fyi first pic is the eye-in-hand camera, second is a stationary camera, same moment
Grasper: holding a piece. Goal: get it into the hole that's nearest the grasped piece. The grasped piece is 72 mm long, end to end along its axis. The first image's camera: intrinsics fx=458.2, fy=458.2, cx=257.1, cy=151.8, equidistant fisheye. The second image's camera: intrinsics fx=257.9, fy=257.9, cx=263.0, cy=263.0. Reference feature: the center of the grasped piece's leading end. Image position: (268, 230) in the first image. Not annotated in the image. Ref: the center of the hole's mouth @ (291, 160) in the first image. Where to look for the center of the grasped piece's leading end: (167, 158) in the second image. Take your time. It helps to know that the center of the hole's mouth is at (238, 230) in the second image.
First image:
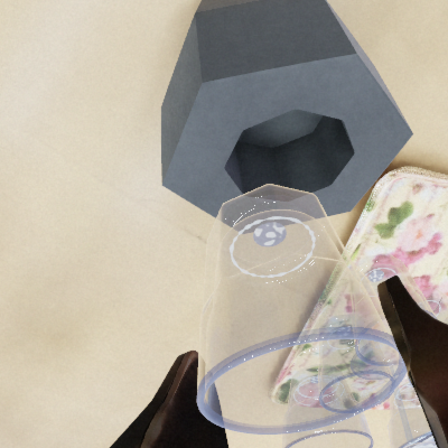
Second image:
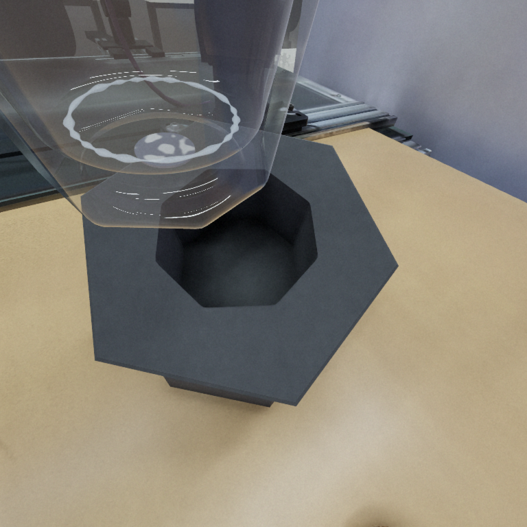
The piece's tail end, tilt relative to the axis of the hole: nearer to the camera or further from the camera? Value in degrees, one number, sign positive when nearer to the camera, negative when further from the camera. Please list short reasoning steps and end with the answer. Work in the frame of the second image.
If it were straight, the piece would be seen about 46° from end-on
It's seen about 56° from end-on
Its tail end leans 56 - 46 = 10° further from the camera, so its leading end points nearer to the camera
So: -10

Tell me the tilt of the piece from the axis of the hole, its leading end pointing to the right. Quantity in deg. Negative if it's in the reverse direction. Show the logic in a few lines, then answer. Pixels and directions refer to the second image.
Leading end at (167, 158)
20 mm back along its center line: (145, 56)
If it were straight, that would be at (134, 67)
The difference has a component of 12.0 px to the right
At about 6.16 px/mm, that's 12.0 / 6.16 = 1.9 mm
Its tail end leans asin(1.9 / 20) = 5° that way, so its leading end points to the left
So: -5

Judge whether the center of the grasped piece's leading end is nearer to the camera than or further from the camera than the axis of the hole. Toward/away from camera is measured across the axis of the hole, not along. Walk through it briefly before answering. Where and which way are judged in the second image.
The second image: leading end at (167, 158), hole at (238, 230)
The first image: leading end at (268, 230), hole at (291, 160)
Let g be the gap along the axis, d the offset away from the second image's camera, and s the offset to the right in the second image
s ≈ -15.5 mm
In the second image it looks 17.2 mm out along the axis: 0.5 g + 0.86 d + 0.15 s = 17.2
In the first image it looks 24.3 mm out along the axis: 0.75 g - 0.62 d - 0.21 s = 24.3
Solving: g = 31.6 mm, d = 4.3 mm
So: Further
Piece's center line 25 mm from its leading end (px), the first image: (279, 277)
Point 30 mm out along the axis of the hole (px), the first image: (306, 215)
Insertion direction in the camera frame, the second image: [-0.07, 0.38, 0.92]
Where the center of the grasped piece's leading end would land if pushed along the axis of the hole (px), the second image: (192, 226)
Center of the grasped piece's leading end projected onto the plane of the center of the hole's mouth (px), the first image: (256, 171)

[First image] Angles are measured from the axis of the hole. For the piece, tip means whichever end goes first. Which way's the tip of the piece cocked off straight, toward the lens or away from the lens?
Away

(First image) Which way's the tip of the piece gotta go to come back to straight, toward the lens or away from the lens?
Toward
